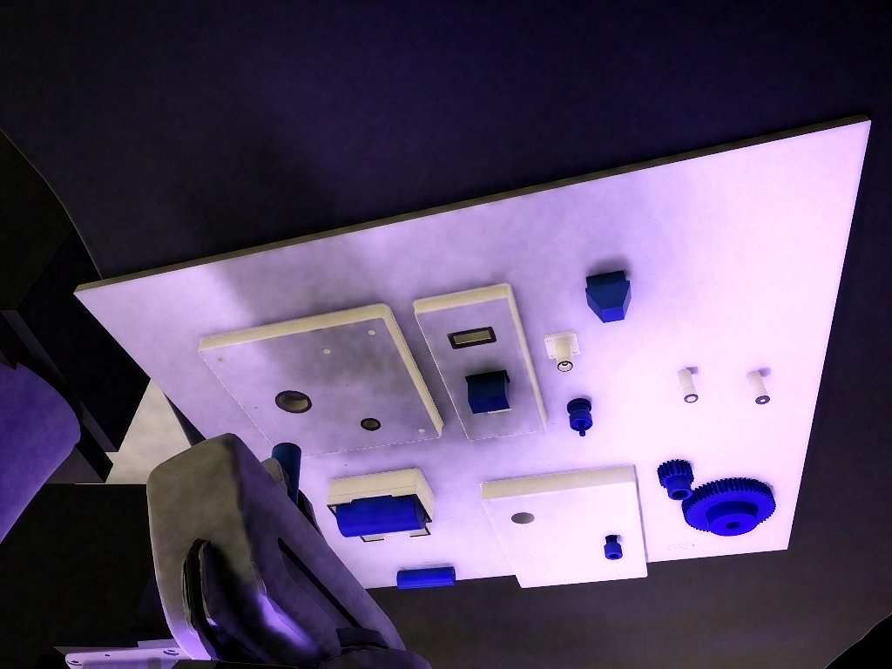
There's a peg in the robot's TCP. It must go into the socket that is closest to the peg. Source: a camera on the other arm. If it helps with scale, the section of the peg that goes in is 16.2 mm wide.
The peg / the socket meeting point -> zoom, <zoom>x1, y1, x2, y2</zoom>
<zoom>250, 380, 370, 500</zoom>
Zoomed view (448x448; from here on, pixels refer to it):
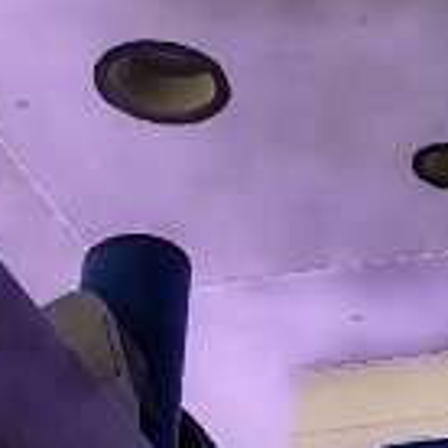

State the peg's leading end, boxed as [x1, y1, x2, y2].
[82, 231, 192, 297]

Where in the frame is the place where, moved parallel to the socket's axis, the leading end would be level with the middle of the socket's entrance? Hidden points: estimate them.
[179, 82]

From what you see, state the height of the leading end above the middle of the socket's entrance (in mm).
34.9 mm

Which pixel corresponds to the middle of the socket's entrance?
[161, 84]

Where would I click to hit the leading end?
[137, 264]

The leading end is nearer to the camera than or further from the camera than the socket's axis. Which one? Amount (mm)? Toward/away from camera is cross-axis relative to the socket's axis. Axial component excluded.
Nearer, 1.3 mm

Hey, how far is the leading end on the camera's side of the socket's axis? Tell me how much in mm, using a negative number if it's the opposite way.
1.3

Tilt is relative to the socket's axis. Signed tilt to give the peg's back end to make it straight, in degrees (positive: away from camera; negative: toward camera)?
+4.7°

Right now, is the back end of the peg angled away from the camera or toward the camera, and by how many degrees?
Toward the camera, 4.7 degrees

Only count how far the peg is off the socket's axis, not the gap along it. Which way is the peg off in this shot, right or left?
It's off to the right.

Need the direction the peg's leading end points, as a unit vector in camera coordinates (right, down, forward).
[-0.09, -0.68, 0.73]
